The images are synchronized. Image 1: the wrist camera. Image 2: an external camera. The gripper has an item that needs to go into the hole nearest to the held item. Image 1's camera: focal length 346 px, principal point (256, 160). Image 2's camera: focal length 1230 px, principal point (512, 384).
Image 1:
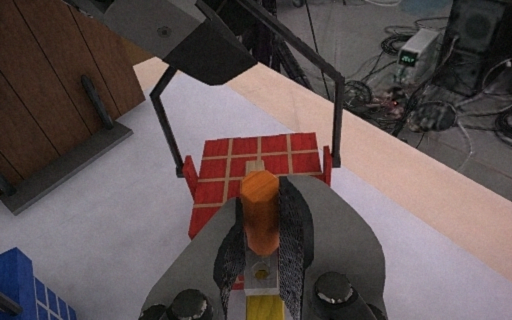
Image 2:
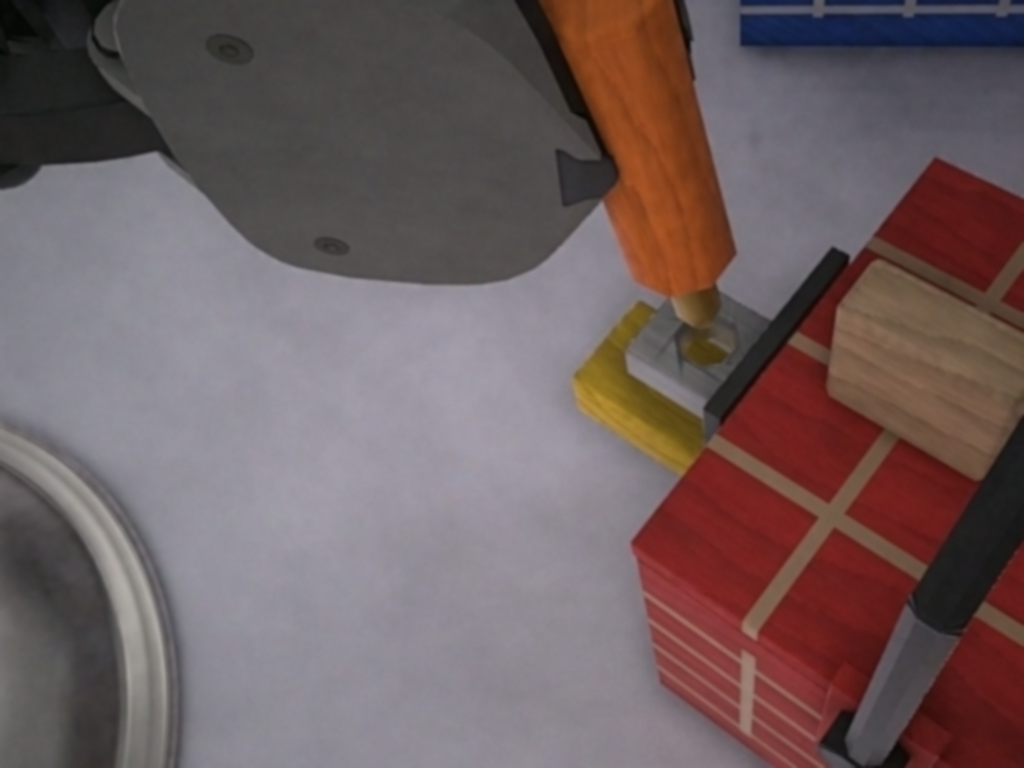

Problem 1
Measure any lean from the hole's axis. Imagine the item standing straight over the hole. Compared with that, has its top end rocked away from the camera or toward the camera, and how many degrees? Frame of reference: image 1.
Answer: Toward the camera, 8 degrees.
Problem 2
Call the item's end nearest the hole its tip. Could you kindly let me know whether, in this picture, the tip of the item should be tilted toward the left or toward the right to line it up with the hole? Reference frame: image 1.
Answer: The tip should be tilted toward the right.
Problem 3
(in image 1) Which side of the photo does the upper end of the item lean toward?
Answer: The right.
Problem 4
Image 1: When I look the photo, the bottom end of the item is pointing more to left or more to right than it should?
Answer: left
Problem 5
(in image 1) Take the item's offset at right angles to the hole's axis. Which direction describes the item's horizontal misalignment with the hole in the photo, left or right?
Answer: Right
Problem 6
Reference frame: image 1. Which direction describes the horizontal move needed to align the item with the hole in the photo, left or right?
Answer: Left
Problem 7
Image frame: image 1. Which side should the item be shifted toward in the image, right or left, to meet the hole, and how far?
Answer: Left, 3.4 mm
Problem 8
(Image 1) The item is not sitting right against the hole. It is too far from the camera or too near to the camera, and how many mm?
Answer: Too far from the camera, by 1.3 mm.
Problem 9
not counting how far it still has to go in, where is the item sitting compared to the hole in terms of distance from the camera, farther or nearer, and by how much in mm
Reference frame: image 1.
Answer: farther, 1.3 mm
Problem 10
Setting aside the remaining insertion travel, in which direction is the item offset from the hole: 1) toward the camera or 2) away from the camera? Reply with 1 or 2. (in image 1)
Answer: 2
